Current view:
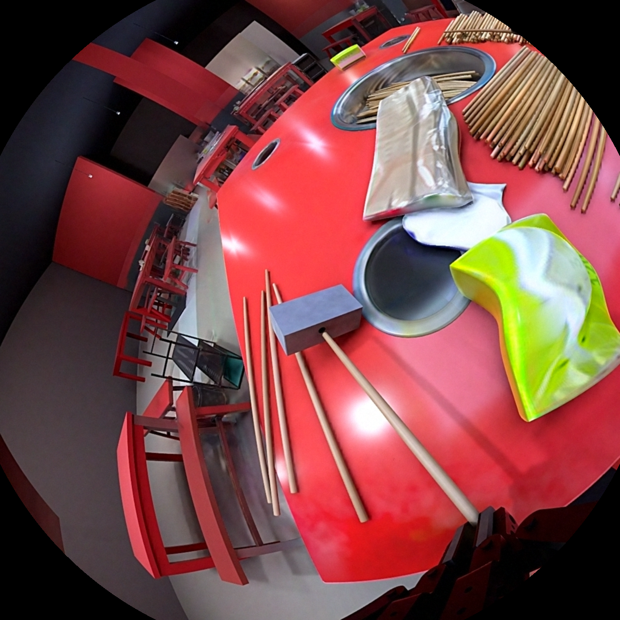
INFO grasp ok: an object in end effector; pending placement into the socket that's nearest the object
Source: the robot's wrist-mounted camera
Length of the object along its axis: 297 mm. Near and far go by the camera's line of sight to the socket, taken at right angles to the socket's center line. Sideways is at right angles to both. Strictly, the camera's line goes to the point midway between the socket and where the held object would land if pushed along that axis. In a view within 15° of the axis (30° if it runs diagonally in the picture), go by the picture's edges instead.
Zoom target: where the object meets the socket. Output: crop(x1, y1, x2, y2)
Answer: crop(270, 290, 370, 390)
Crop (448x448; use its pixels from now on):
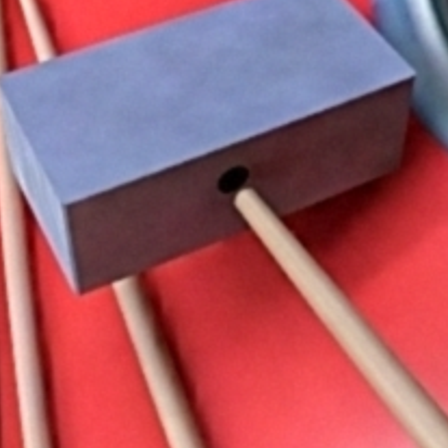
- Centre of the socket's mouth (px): (233, 179)
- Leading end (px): (243, 196)
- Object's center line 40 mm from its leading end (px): (367, 349)
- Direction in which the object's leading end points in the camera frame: [-0.44, -0.52, 0.73]
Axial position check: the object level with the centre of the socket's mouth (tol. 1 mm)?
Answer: No
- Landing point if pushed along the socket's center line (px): (228, 174)
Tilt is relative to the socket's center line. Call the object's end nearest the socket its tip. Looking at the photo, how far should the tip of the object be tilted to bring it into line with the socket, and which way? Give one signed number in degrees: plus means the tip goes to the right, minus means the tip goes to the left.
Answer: 3°
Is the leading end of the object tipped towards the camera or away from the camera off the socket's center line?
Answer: Away
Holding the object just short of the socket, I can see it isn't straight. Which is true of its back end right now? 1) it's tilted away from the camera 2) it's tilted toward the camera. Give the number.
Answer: 2
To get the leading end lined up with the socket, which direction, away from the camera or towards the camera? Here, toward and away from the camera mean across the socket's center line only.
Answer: Away
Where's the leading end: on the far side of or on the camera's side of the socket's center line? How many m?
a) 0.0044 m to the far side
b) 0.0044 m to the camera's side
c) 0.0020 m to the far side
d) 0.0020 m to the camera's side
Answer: d
